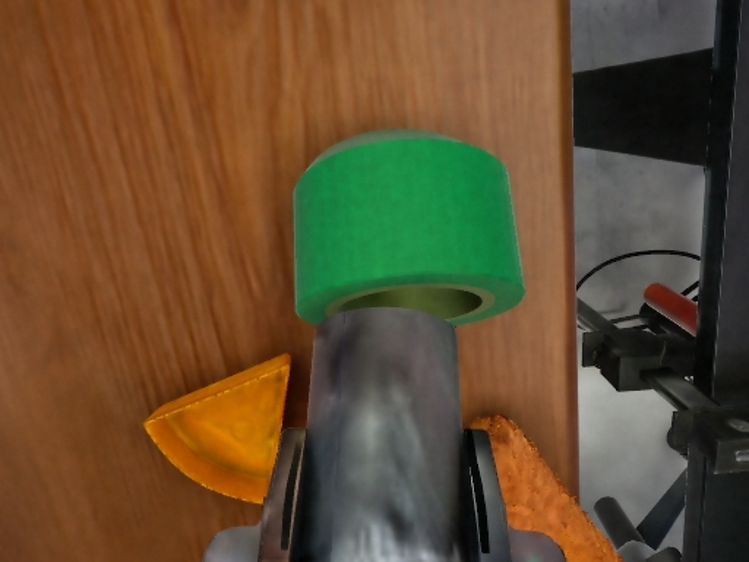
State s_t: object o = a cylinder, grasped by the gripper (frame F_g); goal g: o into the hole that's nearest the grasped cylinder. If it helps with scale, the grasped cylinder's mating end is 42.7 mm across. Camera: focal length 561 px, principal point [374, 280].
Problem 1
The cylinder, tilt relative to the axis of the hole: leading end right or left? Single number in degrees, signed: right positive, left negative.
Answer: 4.1
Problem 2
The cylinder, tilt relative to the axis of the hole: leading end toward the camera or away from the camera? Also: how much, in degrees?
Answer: away, 11.2°
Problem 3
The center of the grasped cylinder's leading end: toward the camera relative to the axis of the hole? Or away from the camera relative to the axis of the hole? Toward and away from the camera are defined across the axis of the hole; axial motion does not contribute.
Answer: toward
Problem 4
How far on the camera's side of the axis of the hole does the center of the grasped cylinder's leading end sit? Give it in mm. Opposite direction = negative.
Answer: 11.6
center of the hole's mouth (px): [409, 308]
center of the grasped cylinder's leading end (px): [385, 337]
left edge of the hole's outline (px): [337, 313]
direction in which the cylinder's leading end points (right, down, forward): [0.03, -0.88, 0.47]
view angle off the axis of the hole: 75.8°
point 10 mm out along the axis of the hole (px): [411, 338]
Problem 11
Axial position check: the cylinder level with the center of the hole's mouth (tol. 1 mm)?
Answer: no
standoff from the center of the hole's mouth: 11.4 mm
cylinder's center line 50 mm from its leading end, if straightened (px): [397, 517]
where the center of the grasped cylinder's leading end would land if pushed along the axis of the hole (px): [383, 301]
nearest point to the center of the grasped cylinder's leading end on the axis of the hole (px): [412, 342]
